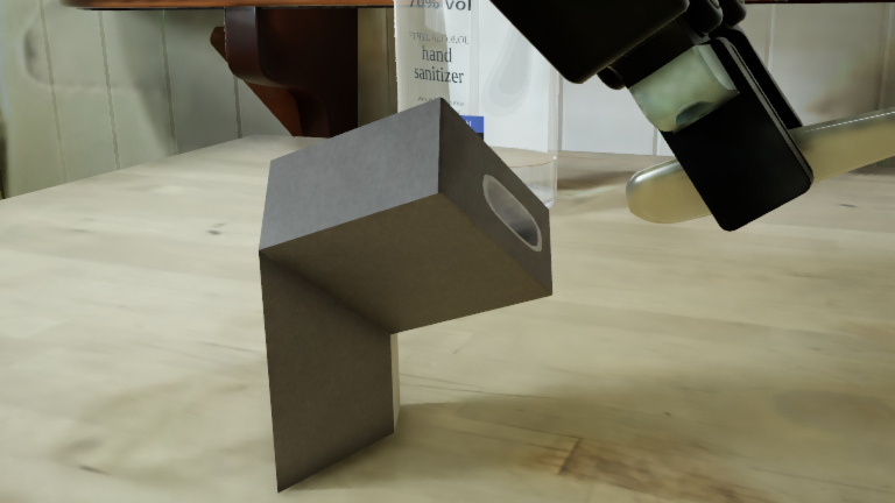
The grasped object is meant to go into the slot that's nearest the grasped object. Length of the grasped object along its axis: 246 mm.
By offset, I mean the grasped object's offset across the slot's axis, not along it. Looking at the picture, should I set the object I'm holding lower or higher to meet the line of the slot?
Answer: higher
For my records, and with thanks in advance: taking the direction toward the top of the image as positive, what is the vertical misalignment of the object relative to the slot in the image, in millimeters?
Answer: -5.7 mm
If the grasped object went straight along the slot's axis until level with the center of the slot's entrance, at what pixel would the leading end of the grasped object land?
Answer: (521, 235)
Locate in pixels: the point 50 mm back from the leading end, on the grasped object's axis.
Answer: (847, 145)
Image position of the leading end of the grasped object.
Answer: (629, 205)
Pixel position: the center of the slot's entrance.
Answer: (513, 214)
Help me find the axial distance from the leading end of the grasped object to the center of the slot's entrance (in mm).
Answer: 29.6 mm
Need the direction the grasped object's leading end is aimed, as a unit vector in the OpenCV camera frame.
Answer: [-0.85, 0.23, 0.48]
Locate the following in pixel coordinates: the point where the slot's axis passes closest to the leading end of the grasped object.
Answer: (622, 182)
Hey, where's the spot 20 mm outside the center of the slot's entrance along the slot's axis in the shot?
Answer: (585, 193)
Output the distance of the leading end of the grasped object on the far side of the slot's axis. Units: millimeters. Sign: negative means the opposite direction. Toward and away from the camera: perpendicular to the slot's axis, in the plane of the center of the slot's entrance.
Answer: +0.8
